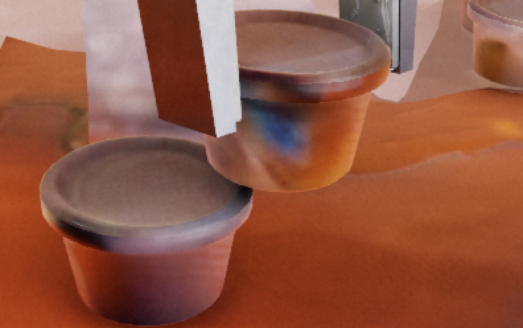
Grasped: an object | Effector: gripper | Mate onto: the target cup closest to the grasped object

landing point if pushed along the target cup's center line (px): [279, 165]
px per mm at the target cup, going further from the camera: 2.5
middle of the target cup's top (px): [148, 178]
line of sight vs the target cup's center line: 61°
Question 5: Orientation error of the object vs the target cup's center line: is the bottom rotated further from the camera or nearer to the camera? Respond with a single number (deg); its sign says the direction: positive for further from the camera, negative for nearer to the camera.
-1
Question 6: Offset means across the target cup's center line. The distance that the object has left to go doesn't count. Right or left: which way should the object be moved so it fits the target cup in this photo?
left
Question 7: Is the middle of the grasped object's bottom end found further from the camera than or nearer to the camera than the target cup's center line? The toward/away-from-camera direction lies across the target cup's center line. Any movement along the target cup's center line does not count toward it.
further
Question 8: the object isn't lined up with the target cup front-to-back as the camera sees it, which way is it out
back, away from the camera
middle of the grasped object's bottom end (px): [280, 159]
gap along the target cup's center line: 1.3 mm
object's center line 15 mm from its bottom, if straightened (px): [284, 92]
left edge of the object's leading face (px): [206, 158]
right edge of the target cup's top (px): [254, 181]
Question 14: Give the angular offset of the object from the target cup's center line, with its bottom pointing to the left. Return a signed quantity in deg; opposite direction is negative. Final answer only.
-1
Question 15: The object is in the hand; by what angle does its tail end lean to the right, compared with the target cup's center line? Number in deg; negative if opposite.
-1
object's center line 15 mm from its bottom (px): [283, 92]
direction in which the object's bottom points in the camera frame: [-0.08, 0.85, 0.52]
